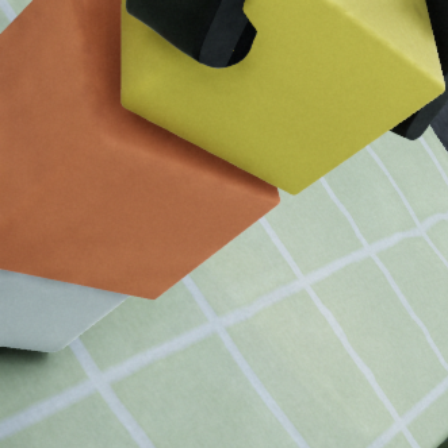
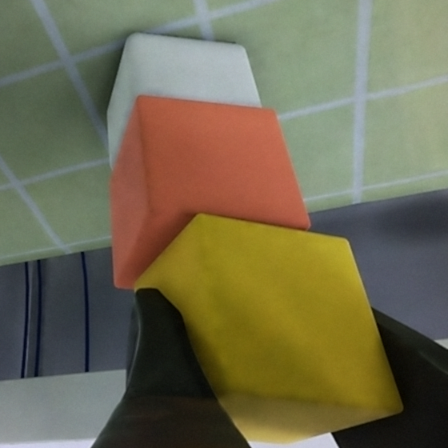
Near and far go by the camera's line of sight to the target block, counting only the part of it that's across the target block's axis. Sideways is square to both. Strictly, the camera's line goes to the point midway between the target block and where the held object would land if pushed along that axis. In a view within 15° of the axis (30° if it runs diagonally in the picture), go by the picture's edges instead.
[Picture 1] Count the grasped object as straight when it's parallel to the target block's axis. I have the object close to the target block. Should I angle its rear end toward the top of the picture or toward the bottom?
Top
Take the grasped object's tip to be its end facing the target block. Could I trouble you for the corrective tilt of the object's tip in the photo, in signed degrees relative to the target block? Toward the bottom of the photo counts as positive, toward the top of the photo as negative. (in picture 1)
+2.3°
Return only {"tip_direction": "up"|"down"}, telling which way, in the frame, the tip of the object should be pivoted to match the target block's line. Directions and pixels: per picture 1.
{"tip_direction": "down"}
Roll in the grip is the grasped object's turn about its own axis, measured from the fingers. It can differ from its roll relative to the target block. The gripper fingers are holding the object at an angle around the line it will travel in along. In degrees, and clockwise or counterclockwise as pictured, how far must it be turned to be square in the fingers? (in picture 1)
12.6 degrees, counterclockwise
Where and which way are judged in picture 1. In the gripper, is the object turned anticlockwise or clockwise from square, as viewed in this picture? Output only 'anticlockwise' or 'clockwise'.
clockwise
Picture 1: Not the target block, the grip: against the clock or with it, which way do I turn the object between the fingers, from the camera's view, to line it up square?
against
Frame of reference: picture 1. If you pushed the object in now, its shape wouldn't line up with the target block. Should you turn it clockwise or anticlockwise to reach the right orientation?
Turn it anticlockwise.
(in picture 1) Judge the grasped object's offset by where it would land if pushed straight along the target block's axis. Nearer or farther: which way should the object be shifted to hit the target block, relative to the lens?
Nearer
